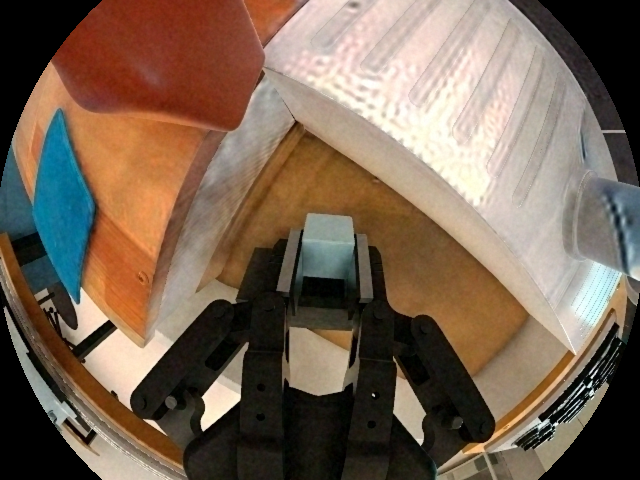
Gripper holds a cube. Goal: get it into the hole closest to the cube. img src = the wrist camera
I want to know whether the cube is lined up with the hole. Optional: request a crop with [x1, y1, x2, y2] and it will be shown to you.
[240, 200, 370, 330]
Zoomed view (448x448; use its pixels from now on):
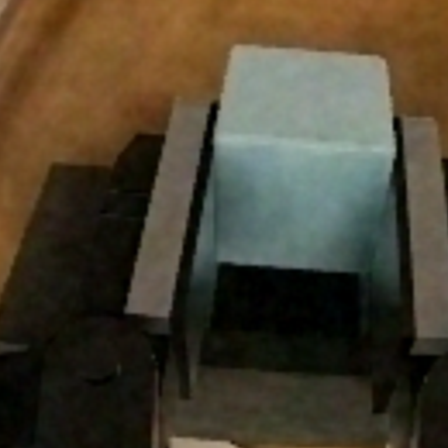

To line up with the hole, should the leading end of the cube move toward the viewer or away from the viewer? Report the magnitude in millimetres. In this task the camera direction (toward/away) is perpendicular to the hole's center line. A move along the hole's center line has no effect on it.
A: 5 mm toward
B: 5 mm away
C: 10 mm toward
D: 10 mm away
A

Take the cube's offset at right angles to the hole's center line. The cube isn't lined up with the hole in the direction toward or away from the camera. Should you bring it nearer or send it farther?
Nearer

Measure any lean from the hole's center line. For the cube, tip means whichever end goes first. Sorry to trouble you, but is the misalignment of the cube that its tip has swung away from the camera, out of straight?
No

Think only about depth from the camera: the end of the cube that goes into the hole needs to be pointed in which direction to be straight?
Away from the camera
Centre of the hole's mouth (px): [287, 266]
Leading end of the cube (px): [295, 216]
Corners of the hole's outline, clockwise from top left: [218, 202], [367, 212], [368, 339], [197, 327]
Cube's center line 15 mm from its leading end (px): [302, 142]
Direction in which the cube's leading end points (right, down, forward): [-0.06, 0.79, 0.61]
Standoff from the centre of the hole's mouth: 7 mm
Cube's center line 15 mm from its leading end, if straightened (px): [298, 147]
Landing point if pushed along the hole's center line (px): [293, 245]
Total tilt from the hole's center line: 5°
